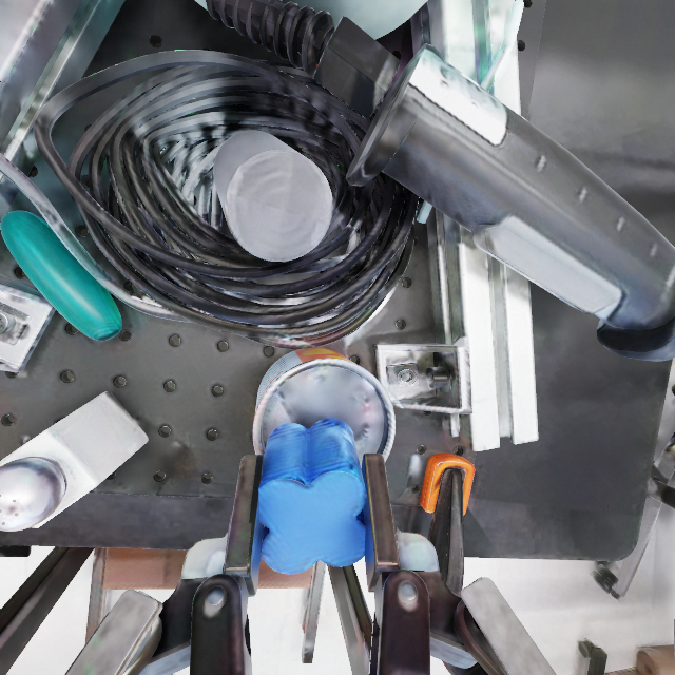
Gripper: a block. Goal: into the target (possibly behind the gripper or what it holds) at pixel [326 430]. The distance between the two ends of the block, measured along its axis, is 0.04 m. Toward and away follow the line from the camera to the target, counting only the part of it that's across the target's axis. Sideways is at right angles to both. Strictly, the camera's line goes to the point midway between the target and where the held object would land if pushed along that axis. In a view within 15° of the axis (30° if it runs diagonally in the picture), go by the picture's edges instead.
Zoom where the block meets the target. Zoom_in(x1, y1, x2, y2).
zoom_in(160, 300, 500, 640)
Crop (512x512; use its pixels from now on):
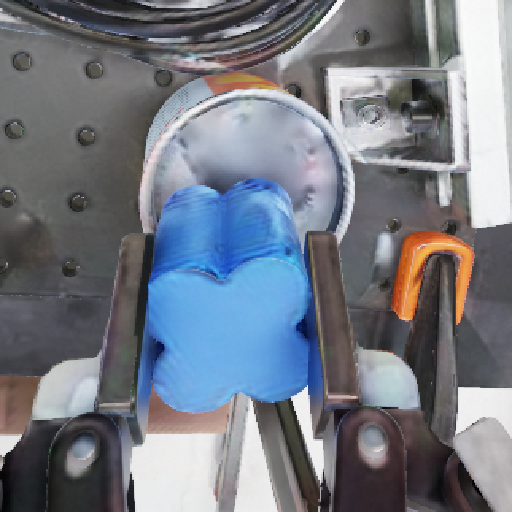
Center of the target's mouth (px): [250, 196]
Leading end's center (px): [230, 240]
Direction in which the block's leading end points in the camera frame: [-0.07, -0.22, 0.97]
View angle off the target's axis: 21°
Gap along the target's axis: 5.9 mm
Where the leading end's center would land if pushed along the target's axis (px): [227, 232]
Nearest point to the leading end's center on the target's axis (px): [253, 203]
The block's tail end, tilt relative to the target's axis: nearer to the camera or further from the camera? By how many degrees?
5° further
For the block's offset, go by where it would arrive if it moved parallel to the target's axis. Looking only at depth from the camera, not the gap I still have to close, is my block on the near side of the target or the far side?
It's on the far side.
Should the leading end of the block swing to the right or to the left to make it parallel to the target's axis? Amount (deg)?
9° left
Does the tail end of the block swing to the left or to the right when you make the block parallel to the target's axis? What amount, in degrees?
9° right
